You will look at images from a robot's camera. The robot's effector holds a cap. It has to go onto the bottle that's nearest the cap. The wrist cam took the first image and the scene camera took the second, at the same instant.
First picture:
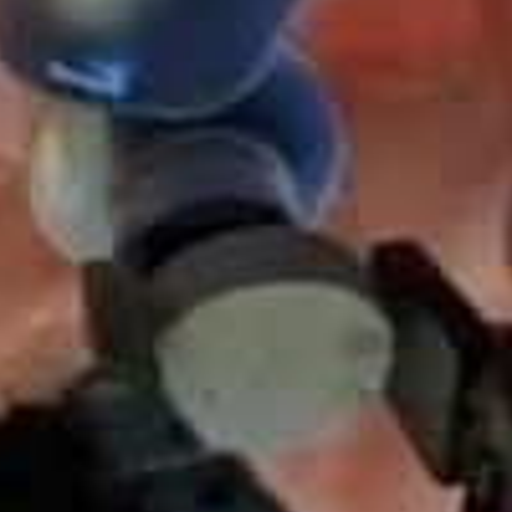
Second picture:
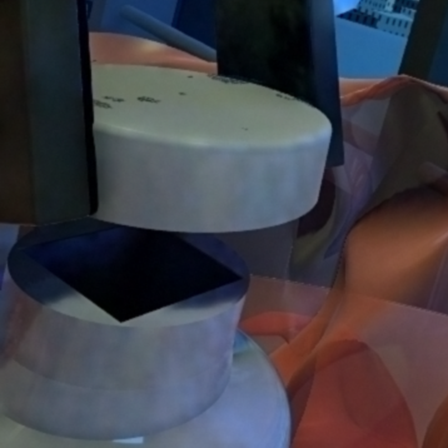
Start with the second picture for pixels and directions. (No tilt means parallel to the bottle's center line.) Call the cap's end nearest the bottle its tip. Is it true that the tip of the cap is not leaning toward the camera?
No

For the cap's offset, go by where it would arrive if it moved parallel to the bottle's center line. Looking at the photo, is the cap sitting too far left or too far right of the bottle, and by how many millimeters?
Too far right, 2.5 mm

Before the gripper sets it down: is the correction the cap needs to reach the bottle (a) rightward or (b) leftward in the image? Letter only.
b

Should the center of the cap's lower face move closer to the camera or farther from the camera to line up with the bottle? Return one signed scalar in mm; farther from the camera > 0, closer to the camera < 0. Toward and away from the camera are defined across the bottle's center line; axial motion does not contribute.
-3.1

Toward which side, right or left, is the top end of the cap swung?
left

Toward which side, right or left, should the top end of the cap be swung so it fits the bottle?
right

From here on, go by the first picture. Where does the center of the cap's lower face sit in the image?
(252, 325)

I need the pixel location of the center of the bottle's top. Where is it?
(212, 268)

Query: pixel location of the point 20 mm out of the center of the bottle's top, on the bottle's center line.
(236, 365)

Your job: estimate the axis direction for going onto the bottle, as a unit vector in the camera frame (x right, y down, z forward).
[-0.07, -0.67, 0.74]

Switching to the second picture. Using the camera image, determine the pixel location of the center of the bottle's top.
(137, 263)

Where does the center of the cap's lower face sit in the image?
(180, 174)

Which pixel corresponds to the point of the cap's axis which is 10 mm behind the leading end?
(191, 108)

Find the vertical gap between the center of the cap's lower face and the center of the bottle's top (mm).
12.9 mm

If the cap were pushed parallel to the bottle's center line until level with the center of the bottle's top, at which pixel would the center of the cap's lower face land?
(158, 256)

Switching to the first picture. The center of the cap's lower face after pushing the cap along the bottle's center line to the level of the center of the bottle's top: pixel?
(236, 264)

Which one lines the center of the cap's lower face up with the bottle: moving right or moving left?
Left

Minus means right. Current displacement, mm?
-3.9 mm
